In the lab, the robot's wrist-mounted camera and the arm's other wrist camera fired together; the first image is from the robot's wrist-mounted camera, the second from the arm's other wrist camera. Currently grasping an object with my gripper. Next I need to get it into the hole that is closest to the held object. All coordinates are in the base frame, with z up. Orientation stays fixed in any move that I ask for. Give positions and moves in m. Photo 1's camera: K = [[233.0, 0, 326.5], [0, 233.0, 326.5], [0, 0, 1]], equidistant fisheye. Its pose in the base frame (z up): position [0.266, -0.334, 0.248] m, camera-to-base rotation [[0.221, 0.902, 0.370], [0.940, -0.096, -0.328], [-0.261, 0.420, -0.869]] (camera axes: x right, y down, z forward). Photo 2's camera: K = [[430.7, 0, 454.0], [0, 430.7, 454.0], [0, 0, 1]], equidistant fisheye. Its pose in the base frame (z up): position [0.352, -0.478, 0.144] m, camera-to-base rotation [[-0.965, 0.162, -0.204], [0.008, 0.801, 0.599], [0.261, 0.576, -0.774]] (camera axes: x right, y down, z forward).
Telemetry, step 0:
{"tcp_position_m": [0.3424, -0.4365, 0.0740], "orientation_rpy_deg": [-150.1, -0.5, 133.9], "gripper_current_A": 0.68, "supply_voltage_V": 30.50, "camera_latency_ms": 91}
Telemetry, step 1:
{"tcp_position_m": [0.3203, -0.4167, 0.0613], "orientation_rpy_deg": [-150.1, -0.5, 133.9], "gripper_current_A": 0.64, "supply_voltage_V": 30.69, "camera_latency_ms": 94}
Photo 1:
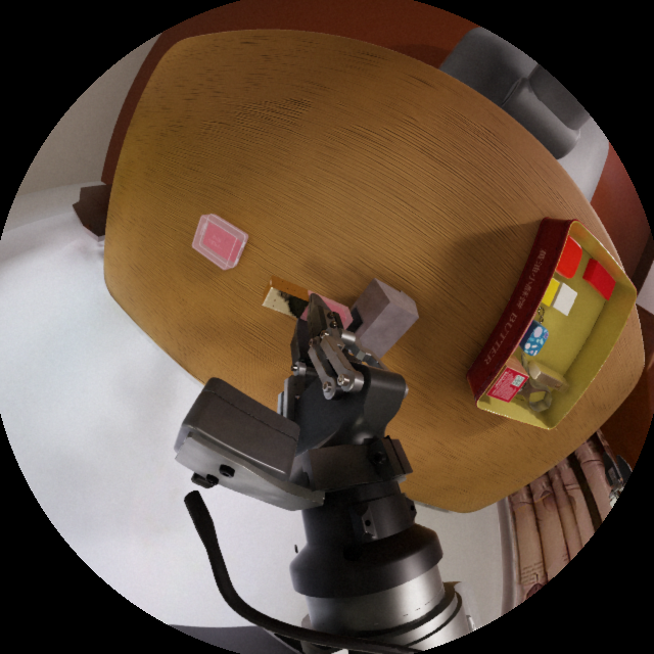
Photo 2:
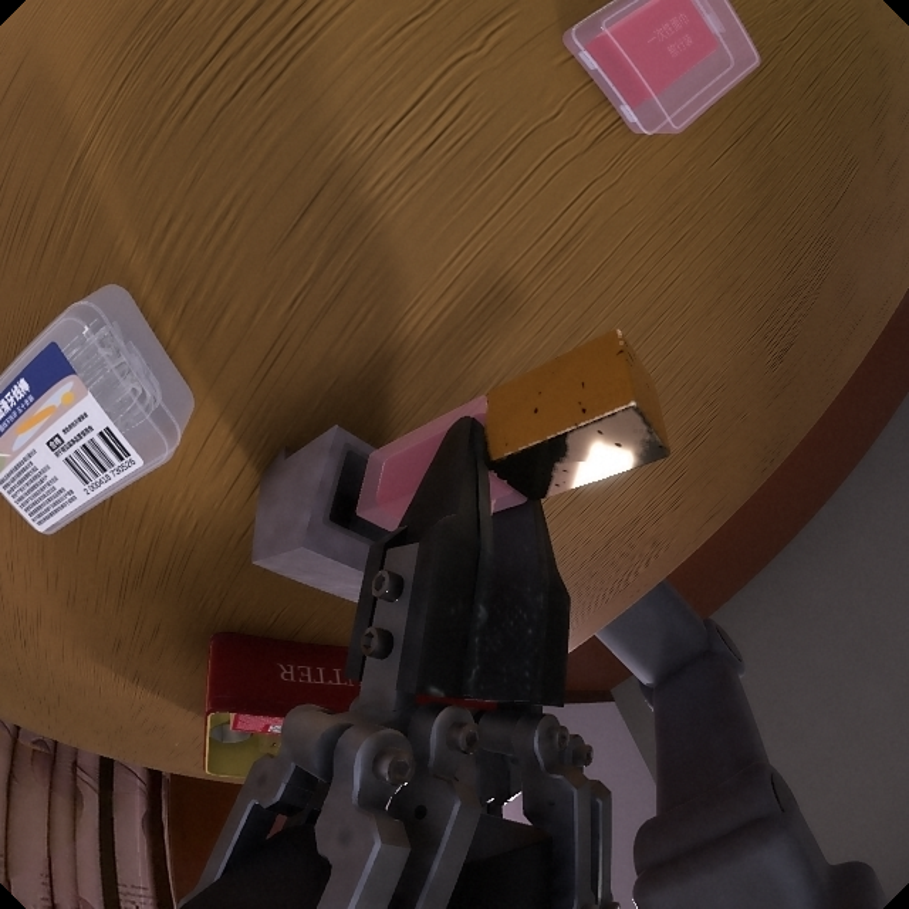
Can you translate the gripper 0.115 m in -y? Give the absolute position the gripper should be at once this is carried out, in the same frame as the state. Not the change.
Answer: [0.3203, -0.5317, 0.0613]
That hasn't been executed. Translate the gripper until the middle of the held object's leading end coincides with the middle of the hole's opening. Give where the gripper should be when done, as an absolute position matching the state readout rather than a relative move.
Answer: [0.3259, -0.4119, 0.0554]
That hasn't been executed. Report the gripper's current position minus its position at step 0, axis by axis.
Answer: [-0.0221, 0.0198, -0.0127]
